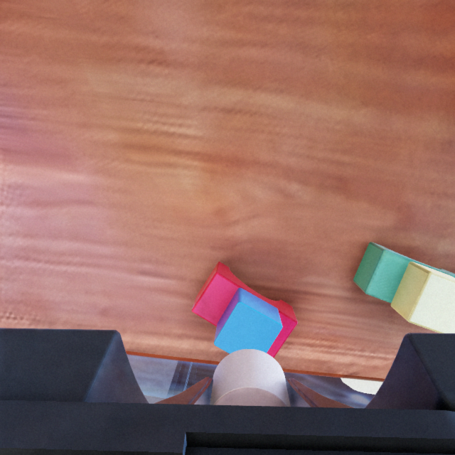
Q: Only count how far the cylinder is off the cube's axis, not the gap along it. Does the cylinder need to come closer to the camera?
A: No.
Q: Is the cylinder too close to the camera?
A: Yes.
